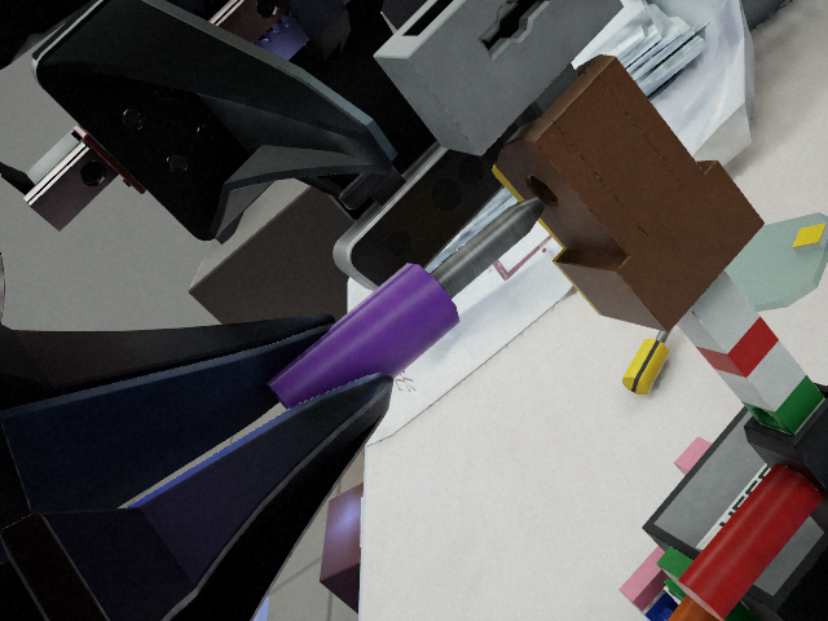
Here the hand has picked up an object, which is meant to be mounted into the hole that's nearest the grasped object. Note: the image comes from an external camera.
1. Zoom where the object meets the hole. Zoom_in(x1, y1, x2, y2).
zoom_in(450, 170, 600, 320)
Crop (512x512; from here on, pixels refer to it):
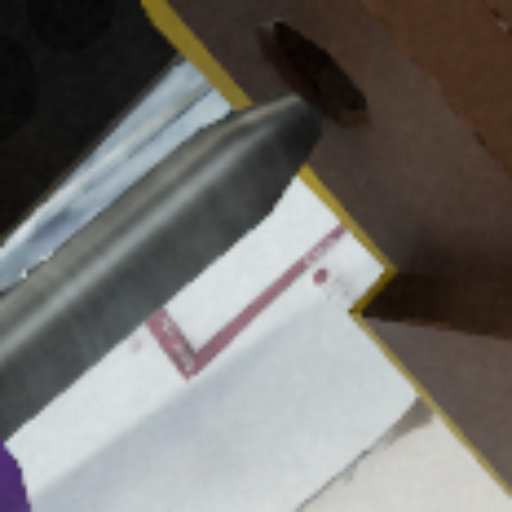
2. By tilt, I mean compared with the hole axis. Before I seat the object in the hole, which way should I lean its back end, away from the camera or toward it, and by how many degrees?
Away from the camera, by 4 degrees.
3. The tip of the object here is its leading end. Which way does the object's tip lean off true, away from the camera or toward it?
Away
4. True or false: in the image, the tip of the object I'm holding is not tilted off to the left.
True
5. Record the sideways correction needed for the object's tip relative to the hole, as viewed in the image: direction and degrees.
Left, 6°
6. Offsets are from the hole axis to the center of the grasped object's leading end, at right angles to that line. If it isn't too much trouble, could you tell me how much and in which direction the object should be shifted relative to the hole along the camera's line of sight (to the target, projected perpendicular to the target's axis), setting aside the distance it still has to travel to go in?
3.3 mm toward the camera
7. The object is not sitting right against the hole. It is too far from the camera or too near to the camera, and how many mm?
Too far from the camera, by 3.3 mm.
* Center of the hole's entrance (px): [313, 74]
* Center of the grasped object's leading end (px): [304, 112]
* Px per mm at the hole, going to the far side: 5.4
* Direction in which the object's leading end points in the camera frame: [0.74, -0.63, 0.21]
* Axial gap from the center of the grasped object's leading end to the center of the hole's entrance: 1.1 mm
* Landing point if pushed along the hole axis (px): [315, 99]
